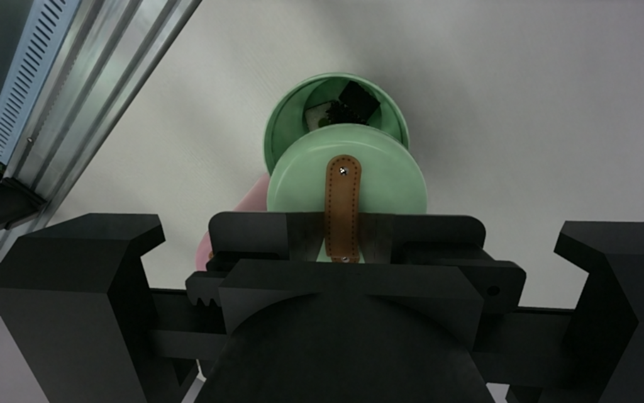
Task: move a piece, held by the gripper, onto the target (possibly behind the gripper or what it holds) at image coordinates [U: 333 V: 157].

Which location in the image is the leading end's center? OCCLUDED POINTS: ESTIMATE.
(344, 202)
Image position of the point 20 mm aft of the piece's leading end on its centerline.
(344, 216)
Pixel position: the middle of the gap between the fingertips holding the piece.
(344, 217)
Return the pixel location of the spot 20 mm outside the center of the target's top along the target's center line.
(331, 167)
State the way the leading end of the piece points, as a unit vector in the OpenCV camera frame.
[0.09, -0.43, 0.90]
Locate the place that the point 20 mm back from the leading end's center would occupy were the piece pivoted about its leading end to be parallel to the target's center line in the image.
(343, 217)
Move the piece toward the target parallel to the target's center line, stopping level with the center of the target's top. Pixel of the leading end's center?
(344, 198)
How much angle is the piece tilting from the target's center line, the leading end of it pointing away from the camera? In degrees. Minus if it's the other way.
3
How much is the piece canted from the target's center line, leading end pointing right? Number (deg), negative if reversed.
-1
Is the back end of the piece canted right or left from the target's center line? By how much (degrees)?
1° right
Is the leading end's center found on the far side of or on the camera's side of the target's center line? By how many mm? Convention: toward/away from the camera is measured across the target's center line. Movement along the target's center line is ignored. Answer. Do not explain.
31.3 mm to the far side
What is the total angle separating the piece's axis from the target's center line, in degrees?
3
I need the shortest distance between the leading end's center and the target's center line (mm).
33.3
